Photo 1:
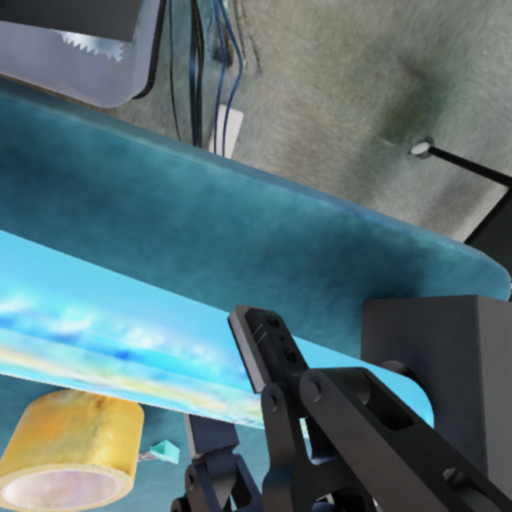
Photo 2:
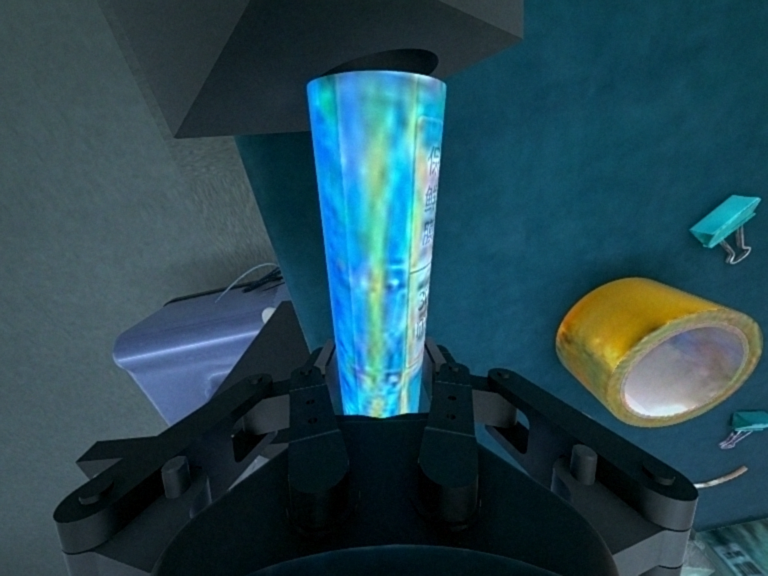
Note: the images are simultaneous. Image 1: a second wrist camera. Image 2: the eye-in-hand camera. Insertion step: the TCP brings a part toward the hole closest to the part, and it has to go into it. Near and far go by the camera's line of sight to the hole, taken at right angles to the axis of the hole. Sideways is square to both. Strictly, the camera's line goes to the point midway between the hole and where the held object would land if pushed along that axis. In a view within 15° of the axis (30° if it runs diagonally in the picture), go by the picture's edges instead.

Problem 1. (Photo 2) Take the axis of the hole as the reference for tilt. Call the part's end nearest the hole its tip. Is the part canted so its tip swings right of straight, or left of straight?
Right

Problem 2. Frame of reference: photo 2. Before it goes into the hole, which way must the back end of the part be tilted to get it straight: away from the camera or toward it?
The back end must be tilted 3.4° toward the camera.

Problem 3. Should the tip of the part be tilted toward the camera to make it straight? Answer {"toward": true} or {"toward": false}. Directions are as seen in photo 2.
{"toward": false}

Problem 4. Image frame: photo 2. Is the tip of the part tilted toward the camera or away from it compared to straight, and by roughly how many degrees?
Toward the camera, 3.4°

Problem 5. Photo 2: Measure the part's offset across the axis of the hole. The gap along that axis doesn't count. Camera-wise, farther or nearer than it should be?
Nearer

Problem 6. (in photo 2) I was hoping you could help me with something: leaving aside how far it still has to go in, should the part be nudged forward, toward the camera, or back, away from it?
back

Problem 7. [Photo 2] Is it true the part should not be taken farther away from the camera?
No

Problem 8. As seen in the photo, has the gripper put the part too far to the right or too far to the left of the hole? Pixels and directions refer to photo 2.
It has put it too far to the right.

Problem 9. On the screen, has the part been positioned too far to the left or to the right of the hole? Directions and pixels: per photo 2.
It has been positioned too far to the right.

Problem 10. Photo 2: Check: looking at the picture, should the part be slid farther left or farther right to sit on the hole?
Farther left
